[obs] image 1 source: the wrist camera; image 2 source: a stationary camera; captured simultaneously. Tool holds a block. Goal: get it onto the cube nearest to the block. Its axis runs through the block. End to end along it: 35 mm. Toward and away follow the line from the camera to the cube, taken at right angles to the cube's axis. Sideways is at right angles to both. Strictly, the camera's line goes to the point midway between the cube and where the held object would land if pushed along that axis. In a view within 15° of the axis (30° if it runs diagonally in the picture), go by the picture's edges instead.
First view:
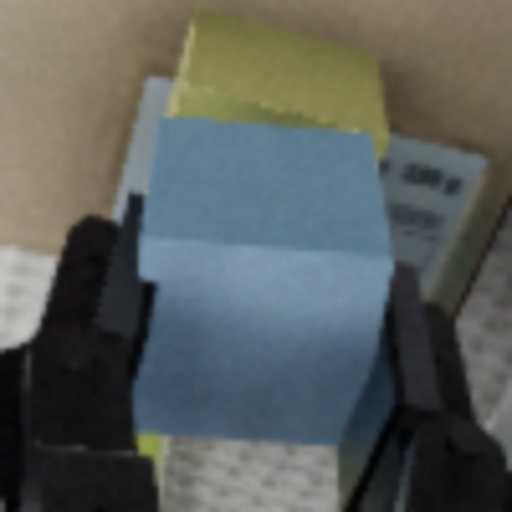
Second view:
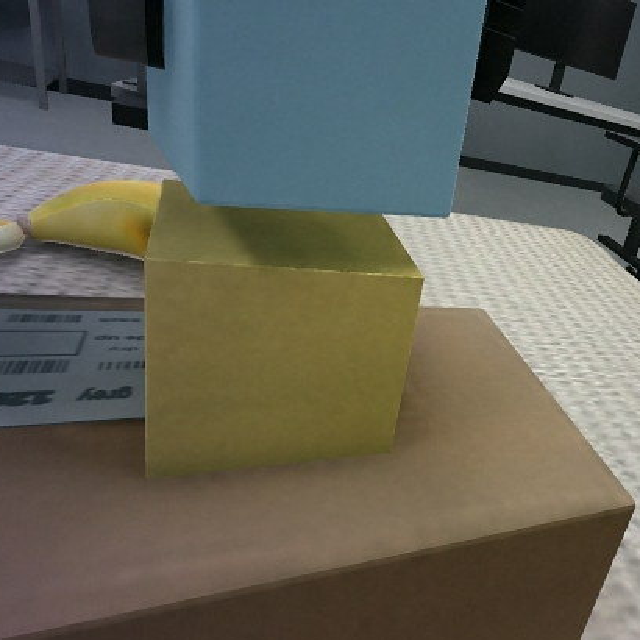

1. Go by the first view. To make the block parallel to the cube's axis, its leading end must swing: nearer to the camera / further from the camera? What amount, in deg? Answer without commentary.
1° further
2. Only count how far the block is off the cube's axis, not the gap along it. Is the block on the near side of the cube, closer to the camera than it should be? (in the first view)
Yes
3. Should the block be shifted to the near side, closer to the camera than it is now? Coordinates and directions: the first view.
No
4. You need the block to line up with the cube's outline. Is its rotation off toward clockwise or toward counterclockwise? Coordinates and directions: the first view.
It's off toward counterclockwise.
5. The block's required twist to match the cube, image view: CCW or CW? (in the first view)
CW
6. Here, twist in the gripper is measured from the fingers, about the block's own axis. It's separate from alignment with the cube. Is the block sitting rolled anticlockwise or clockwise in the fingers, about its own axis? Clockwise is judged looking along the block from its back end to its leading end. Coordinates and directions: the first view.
Anticlockwise
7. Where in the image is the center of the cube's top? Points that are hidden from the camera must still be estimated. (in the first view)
(257, 201)
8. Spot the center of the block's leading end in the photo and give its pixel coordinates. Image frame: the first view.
(255, 215)
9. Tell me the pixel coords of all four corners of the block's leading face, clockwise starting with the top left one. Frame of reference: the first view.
(157, 113), (372, 131), (344, 307), (147, 292)
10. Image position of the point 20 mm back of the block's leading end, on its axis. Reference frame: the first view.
(255, 287)
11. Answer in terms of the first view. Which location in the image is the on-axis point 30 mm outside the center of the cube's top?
(256, 303)
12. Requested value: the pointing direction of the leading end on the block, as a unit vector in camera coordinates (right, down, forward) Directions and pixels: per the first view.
[0.00, -0.52, 0.85]
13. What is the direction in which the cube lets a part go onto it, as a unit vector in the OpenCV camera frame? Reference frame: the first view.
[0.00, -0.50, 0.86]
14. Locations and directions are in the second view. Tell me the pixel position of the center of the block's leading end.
(300, 177)
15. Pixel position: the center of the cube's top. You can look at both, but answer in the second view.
(288, 225)
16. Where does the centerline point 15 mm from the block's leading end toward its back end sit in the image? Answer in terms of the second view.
(307, 73)
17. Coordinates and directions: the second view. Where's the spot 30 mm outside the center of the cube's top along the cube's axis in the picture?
(303, 21)
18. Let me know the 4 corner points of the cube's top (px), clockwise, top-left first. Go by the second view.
(160, 176), (377, 205), (426, 277), (142, 258)
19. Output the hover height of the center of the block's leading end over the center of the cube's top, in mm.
8.5
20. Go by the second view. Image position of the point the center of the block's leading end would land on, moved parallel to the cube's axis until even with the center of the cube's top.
(296, 230)
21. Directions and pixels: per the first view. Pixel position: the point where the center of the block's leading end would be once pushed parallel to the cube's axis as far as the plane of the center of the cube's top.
(255, 189)
